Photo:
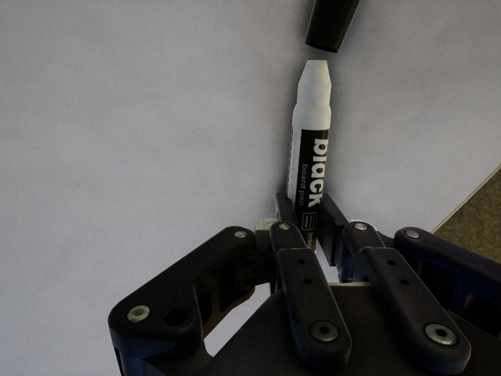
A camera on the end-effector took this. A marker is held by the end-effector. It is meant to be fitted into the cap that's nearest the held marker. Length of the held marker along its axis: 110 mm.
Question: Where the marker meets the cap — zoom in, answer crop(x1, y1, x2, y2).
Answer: crop(210, 0, 390, 180)
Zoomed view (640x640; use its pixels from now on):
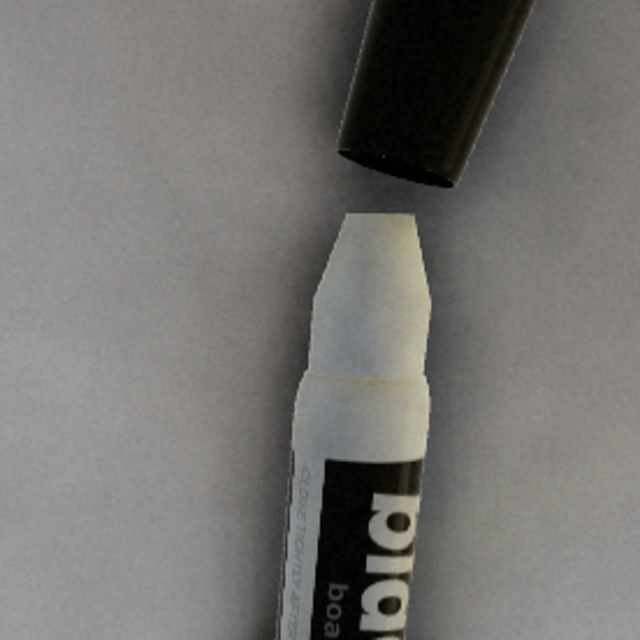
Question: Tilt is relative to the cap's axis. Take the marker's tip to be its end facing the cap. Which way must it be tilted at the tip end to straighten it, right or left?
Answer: right
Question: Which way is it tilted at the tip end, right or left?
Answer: left
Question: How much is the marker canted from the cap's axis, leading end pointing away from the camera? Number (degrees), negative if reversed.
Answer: -3
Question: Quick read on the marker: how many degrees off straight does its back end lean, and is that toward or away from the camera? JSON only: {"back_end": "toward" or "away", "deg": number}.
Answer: {"back_end": "away", "deg": 3}
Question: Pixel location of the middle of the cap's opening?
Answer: (396, 166)
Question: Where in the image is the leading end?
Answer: (380, 214)
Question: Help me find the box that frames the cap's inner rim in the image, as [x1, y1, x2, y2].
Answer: [337, 147, 455, 185]
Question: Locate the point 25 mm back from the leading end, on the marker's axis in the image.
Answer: (360, 422)
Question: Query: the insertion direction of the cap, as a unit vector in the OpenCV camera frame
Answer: [0.28, -0.90, -0.34]
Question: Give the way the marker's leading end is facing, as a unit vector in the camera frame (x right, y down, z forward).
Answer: [0.03, -0.93, -0.36]
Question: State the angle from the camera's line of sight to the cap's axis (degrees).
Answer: 83
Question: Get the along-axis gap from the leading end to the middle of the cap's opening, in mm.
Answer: 6
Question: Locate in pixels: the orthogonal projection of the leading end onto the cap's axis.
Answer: (380, 214)
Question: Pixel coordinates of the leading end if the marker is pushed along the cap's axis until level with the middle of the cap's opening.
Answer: (396, 166)
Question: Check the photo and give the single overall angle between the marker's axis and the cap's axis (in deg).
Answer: 15
